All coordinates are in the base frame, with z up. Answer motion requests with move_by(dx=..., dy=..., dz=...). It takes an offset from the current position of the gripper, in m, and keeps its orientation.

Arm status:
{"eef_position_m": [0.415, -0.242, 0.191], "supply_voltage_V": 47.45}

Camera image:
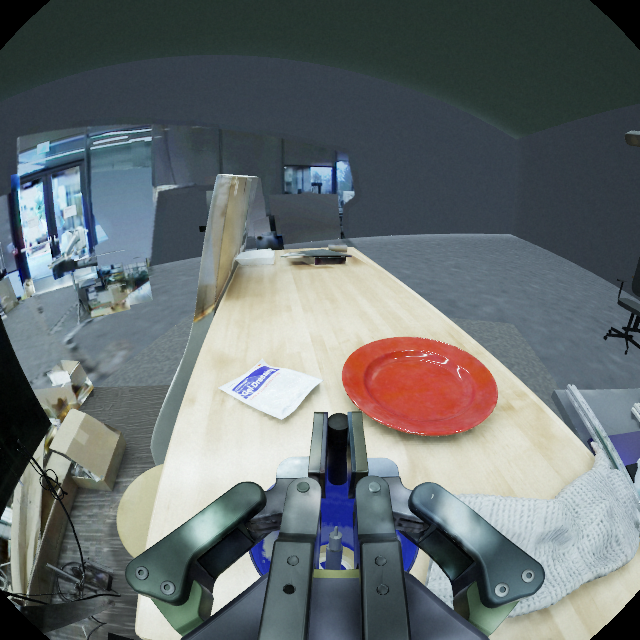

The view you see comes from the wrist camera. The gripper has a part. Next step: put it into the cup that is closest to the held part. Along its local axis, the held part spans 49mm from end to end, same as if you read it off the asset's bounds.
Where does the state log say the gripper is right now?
[0.415, -0.242, 0.191]
